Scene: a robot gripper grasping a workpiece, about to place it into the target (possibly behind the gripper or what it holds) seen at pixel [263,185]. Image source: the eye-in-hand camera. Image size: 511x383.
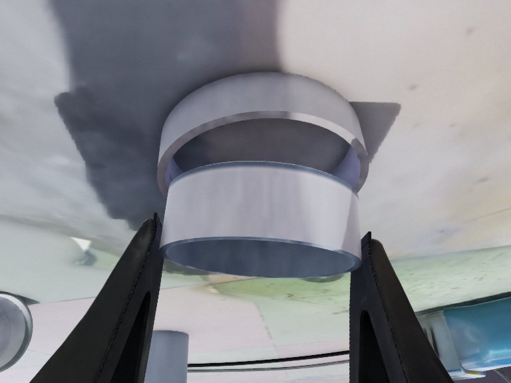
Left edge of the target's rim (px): (167, 191)
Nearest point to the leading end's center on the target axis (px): (264, 209)
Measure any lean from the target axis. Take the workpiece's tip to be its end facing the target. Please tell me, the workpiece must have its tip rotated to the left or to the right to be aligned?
To the left.
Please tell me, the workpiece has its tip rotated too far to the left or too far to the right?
Too far to the right.
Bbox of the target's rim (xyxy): [165, 118, 359, 227]
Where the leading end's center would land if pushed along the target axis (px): (261, 176)
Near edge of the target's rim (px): (259, 118)
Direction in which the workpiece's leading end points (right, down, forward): [0.06, -0.93, 0.37]
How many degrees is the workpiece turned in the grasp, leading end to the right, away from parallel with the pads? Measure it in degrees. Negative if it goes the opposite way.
0
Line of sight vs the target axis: 57°
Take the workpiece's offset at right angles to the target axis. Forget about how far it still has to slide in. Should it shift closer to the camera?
No
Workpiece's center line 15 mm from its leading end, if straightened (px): (265, 244)
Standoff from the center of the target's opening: 10 mm
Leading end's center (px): (262, 201)
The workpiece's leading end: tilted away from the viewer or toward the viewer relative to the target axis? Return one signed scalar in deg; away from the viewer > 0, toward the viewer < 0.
-10
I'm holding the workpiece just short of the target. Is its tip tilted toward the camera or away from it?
Toward the camera.
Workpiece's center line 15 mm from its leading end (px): (260, 246)
